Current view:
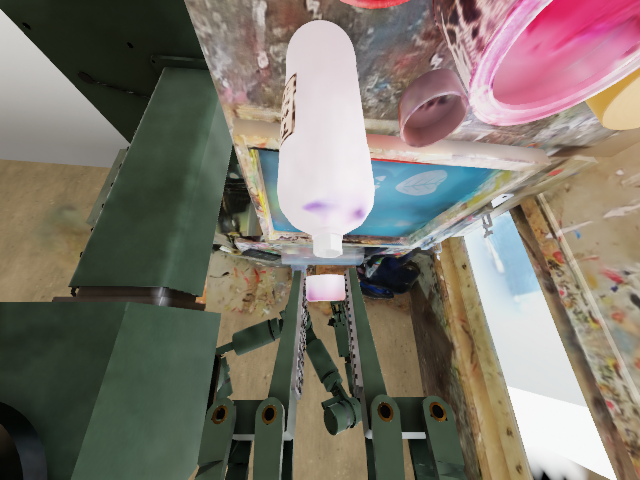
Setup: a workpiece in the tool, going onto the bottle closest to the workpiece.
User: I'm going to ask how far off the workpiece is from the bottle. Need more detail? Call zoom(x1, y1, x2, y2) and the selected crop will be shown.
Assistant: zoom(270, 210, 370, 310)
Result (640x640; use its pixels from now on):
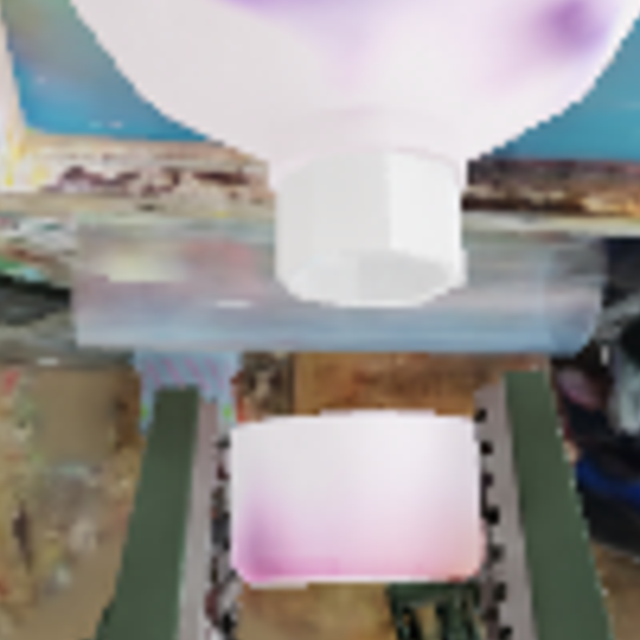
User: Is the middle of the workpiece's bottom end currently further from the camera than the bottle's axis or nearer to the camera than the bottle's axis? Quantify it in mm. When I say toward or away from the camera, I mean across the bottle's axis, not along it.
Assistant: Unclear from this view: somewhere between 8.0 mm nearer and 2.0 mm further. I'd look again from closer, or from another side.
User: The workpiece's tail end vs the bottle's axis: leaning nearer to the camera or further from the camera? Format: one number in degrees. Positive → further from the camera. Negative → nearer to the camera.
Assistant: 4
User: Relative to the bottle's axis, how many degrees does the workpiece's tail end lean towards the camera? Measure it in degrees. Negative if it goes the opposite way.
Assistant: -4
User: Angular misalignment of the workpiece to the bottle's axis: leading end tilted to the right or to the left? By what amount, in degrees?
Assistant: left, 1°
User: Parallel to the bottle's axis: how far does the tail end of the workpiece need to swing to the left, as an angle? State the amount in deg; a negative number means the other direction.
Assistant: 1
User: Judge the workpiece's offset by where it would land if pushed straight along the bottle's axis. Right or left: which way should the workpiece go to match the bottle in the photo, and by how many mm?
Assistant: Right, 2.4 mm
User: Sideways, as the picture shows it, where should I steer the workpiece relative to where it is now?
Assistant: Further right
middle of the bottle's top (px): (371, 279)
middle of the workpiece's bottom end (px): (353, 430)
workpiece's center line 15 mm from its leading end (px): (358, 571)
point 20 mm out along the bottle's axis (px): (375, 446)
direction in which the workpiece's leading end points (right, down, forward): [-0.03, -0.95, 0.31]
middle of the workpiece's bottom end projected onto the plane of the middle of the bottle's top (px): (350, 266)
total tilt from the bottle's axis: 4°
